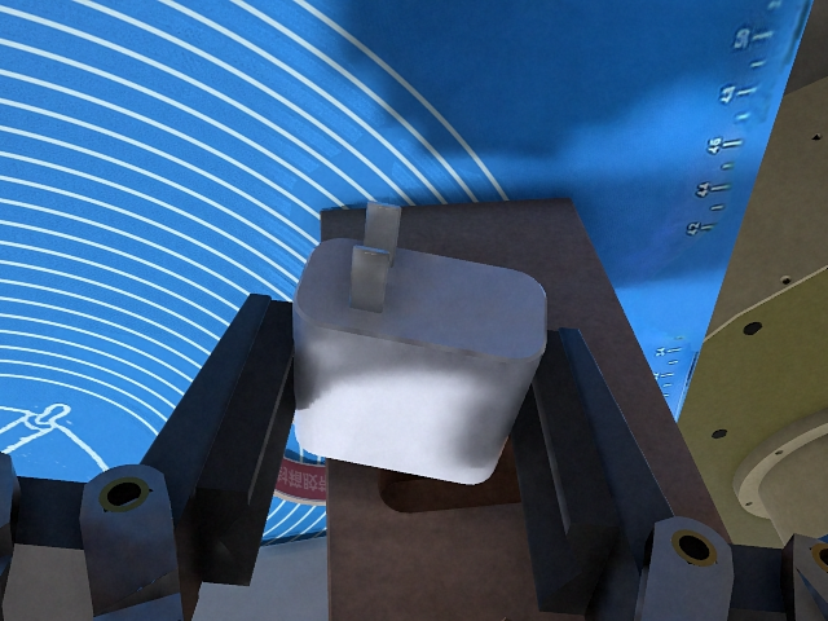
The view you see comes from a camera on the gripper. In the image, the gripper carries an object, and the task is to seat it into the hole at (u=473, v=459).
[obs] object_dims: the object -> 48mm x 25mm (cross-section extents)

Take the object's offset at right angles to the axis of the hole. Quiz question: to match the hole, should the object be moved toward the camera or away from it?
Toward it

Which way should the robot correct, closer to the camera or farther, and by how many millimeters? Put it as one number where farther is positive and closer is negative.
-0.8 mm

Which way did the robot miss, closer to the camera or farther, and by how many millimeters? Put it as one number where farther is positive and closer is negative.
+0.8 mm

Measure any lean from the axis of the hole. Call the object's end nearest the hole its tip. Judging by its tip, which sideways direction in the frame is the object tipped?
Left

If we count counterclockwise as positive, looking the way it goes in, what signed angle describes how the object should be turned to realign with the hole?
15°

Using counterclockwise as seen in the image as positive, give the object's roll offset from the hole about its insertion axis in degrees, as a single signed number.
-15

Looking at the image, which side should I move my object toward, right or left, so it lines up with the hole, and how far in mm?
Right, 18.8 mm

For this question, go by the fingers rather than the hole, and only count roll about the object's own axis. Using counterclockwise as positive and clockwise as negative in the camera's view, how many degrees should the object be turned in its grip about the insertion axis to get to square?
+5°

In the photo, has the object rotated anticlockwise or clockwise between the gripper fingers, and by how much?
It has rotated 5° clockwise between the fingers.
